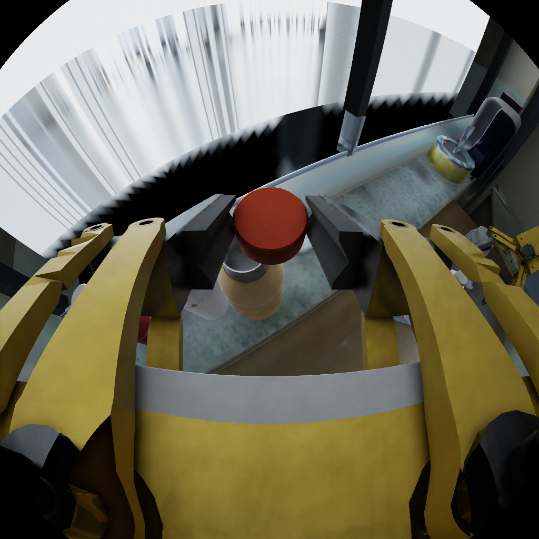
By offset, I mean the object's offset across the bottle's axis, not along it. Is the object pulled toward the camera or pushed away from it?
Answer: pulled
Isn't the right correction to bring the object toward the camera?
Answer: No
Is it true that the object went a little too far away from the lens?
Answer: No
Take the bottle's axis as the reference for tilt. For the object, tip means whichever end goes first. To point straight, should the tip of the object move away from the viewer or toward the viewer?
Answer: toward
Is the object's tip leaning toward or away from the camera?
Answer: It's leaning away from the camera.
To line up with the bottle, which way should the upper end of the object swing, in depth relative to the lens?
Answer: Away from the lens
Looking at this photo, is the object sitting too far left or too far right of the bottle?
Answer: It's sitting too far right.
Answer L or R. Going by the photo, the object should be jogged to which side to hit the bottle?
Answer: L
